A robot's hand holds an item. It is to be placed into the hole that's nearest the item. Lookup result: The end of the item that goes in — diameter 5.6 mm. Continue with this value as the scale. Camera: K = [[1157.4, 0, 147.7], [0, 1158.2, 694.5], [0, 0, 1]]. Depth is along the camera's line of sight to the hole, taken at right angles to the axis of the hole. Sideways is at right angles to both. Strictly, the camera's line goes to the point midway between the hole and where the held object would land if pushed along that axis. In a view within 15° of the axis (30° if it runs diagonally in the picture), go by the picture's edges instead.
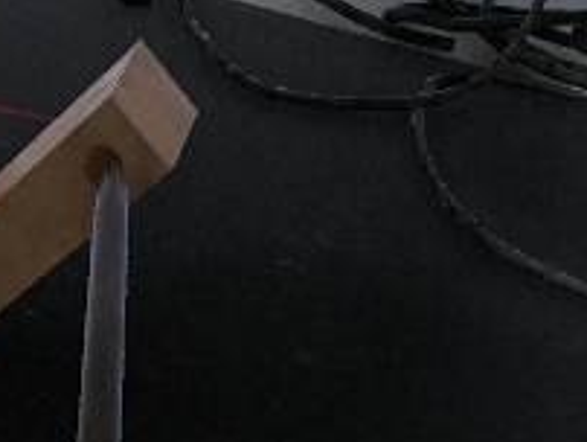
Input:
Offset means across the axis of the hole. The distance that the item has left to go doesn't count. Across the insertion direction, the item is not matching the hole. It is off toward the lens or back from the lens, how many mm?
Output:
Toward the lens, 3 mm.
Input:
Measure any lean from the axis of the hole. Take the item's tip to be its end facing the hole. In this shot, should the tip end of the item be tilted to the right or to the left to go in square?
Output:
It should be tilted to the right.
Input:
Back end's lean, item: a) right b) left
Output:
a
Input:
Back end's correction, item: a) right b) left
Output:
b
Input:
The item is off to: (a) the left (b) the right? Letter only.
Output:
b
